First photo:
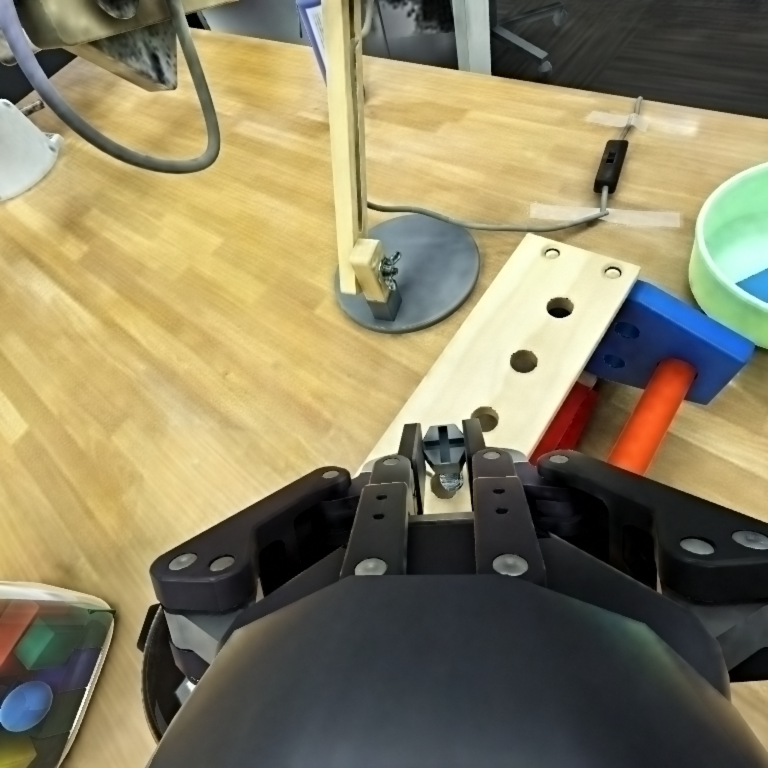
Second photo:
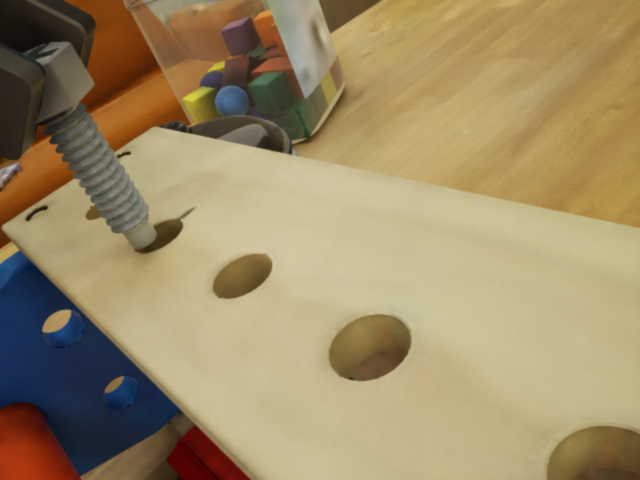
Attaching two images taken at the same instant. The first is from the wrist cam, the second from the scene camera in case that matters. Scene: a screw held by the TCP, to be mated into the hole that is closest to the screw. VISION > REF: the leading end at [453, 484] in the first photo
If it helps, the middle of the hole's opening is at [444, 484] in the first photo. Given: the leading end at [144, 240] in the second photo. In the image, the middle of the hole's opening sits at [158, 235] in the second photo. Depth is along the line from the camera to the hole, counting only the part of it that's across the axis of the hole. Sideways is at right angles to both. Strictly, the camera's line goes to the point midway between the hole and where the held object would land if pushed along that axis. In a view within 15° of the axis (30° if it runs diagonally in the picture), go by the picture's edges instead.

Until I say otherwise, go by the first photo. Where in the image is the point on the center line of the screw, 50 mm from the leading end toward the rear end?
[444, 445]
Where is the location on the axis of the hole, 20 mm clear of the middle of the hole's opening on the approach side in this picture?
[439, 473]
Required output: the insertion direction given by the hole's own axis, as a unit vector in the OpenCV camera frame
[0.25, 0.45, 0.86]
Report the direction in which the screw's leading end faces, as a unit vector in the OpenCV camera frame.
[0.20, 0.51, 0.84]
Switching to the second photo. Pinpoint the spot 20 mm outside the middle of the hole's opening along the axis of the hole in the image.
[118, 174]
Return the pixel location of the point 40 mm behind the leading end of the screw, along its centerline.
[56, 107]
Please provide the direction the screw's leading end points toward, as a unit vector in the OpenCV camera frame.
[0.29, 0.74, 0.61]
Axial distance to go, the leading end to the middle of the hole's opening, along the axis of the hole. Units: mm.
2 mm
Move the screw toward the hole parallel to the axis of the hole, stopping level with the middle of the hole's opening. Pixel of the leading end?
[148, 246]
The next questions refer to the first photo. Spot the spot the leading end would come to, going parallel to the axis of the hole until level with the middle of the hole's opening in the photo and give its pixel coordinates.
[453, 485]
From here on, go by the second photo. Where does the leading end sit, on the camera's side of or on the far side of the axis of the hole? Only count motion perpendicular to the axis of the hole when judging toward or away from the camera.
Camera's side
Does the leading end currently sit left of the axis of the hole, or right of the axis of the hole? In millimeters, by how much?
Left, 4 mm
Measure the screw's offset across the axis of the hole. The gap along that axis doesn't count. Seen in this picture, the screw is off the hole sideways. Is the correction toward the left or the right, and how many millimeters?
Toward the right, 4 mm
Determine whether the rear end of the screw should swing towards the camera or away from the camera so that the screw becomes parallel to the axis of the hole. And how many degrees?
Away, 4.2 deg
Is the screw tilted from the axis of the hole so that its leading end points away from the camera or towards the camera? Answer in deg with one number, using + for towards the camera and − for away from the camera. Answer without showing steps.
-4.2
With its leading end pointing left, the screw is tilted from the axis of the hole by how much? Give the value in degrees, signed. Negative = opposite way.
0.9
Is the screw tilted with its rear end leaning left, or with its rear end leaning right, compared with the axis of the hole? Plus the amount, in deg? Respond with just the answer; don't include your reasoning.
Right, 0.9 deg
